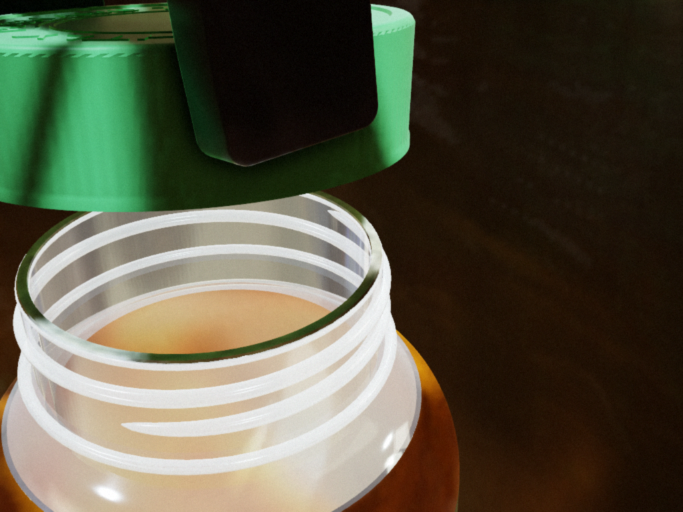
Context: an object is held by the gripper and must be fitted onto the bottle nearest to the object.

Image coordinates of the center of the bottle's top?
(204, 249)
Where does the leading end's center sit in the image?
(189, 144)
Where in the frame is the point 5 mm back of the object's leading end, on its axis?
(186, 113)
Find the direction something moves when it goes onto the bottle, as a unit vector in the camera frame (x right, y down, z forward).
[0.02, 0.87, 0.49]
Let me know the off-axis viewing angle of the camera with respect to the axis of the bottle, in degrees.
61.8°
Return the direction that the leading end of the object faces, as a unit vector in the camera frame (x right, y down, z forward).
[0.02, 0.93, 0.35]
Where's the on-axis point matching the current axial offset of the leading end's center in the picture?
(192, 143)
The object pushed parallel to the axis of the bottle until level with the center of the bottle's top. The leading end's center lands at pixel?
(201, 251)
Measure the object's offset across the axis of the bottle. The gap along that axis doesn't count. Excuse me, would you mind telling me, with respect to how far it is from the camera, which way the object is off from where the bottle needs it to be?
Too near the camera
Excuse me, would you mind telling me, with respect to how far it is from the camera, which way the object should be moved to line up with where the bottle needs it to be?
Farther from the camera
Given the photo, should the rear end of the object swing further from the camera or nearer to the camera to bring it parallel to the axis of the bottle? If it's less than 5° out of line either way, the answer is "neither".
nearer
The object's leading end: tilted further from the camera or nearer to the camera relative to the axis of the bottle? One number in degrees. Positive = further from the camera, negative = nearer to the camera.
-8.4
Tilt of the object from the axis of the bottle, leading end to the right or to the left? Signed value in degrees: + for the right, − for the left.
-1.4
